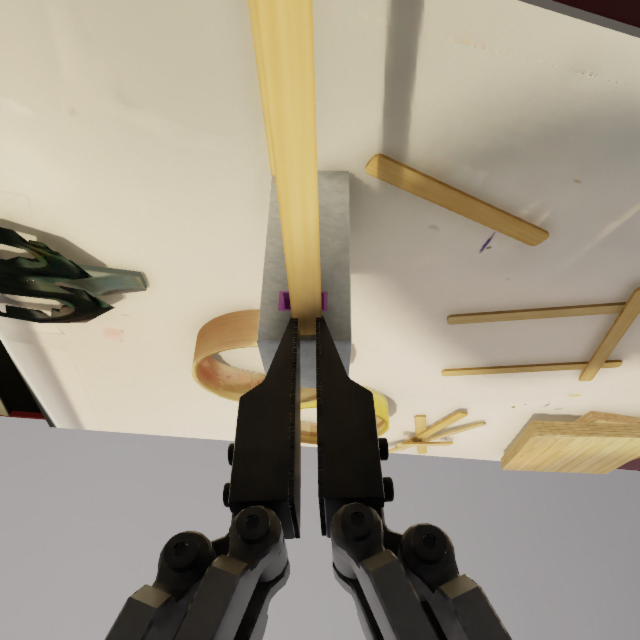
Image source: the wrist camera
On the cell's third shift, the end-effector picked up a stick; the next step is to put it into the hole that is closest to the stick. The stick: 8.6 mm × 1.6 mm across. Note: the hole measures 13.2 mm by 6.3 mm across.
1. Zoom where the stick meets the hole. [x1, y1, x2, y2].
[220, 220, 400, 400]
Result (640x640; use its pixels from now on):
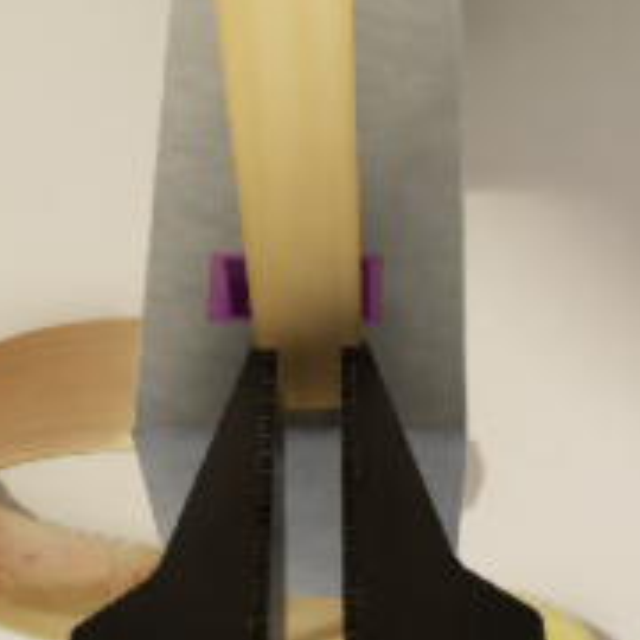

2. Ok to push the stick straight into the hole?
Not yet. Tilt the stick's back end 4.4 degrees toward the viewer, pivoting on its leading end. Roll it 2.2 degrees clockwise, as seen from its back end. Move the stick 13 mm away from the viewer. Then guide it straight in.
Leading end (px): x=313, y=400
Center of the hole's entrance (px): x=295, y=288
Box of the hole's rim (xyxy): [220, 258, 369, 318]
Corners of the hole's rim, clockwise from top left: x=224, y=258, x=369, y=259, x=368, y=318, x=220, y=317
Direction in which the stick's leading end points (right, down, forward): [0.02, 0.57, 0.82]
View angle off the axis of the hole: 32.3 degrees
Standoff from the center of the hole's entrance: 3 mm
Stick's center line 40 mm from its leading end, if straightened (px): x=293, y=108
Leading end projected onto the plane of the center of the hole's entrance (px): x=314, y=416
